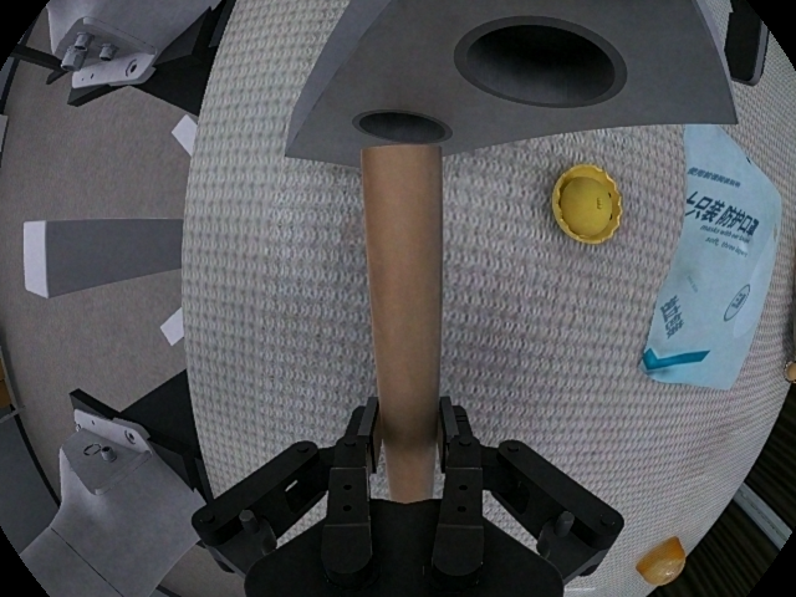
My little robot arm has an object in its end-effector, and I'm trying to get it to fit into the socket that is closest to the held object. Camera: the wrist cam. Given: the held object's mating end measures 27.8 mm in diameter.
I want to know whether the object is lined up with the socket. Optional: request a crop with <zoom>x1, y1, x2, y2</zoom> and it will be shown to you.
<zoom>180, 70, 570, 460</zoom>
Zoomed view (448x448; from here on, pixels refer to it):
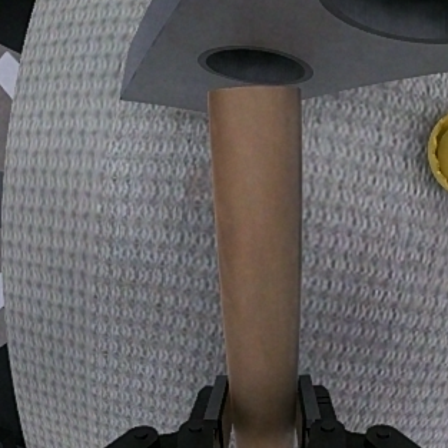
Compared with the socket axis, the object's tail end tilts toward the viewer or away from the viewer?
Away
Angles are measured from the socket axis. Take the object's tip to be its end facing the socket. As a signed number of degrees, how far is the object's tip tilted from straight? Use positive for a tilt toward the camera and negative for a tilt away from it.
+12°
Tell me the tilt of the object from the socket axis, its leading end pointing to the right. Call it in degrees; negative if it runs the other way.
-9
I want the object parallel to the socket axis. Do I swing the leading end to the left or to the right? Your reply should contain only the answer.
Right
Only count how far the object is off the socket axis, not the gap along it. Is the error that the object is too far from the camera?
Yes
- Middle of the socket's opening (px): [255, 67]
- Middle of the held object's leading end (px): [254, 89]
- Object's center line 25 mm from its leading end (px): [257, 170]
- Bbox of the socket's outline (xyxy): [205, 49, 305, 82]
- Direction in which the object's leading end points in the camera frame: [-0.04, -0.92, -0.40]
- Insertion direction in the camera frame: [0.12, -0.97, -0.20]
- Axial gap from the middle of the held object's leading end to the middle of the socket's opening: 5.4 mm
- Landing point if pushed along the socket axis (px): [256, 72]
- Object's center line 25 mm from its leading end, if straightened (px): [243, 170]
